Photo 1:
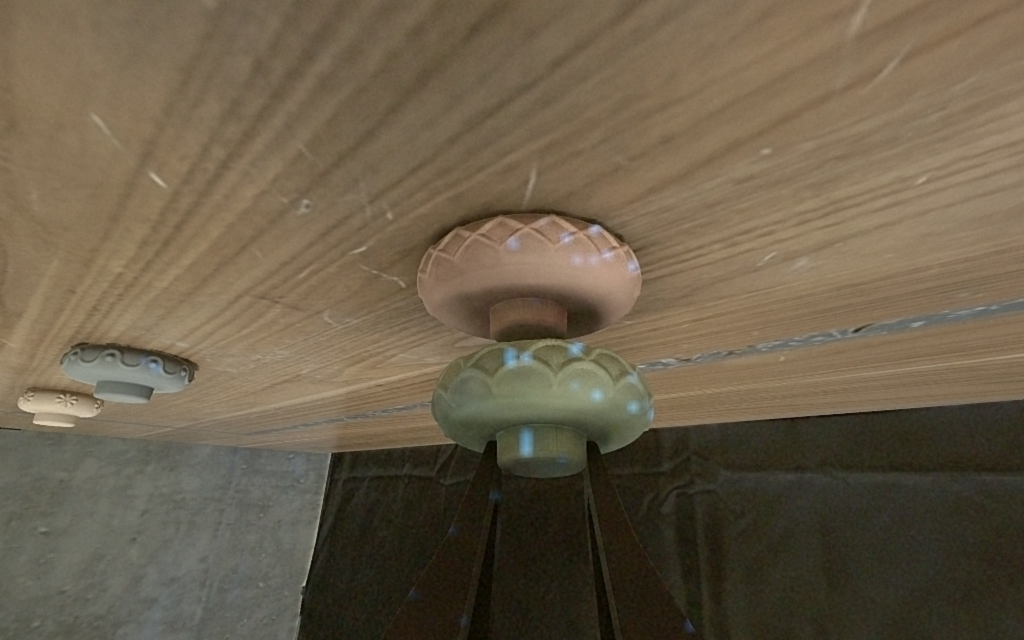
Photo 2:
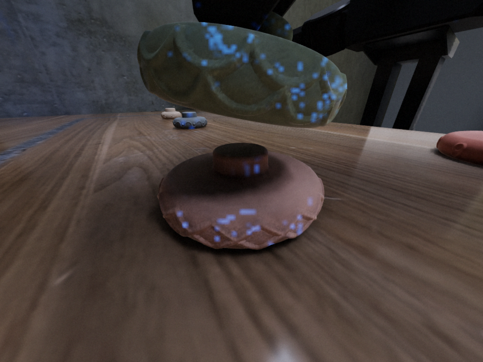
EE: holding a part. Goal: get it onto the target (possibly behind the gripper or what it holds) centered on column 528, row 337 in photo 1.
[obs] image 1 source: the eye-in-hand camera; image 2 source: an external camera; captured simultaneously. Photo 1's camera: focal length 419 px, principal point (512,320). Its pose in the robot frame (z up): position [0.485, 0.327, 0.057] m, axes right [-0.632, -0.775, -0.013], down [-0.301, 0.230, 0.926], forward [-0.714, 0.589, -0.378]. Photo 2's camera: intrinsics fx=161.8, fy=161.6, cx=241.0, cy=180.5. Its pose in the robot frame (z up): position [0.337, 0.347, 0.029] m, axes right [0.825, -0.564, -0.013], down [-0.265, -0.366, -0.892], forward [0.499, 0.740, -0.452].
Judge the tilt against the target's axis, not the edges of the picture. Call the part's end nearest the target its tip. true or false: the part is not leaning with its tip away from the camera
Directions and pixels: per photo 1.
false
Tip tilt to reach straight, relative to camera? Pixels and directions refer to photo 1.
11° toward the camera.
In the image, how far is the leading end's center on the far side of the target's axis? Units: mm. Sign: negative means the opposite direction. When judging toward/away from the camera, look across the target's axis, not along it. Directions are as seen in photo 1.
-1
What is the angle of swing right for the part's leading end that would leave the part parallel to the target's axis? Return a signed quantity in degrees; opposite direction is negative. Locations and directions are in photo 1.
0
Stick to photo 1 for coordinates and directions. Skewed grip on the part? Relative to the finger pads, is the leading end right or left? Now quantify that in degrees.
0°
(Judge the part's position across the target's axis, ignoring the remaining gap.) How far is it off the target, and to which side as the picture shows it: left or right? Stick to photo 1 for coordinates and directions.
4 mm to the right
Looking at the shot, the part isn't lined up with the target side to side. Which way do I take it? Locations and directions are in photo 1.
Left
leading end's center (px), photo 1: (540,384)
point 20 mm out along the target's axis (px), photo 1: (528,396)
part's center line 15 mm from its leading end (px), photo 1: (541,429)
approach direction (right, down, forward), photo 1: [0.01, -0.93, 0.38]
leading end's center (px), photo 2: (240,111)
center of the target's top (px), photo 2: (240,148)
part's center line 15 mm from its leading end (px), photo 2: (247,66)
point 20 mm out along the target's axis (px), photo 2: (239,100)
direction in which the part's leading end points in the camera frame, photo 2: [-0.17, 0.88, 0.45]
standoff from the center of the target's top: 16 mm
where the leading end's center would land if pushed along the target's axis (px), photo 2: (241,151)
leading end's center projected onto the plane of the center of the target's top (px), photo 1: (539,337)
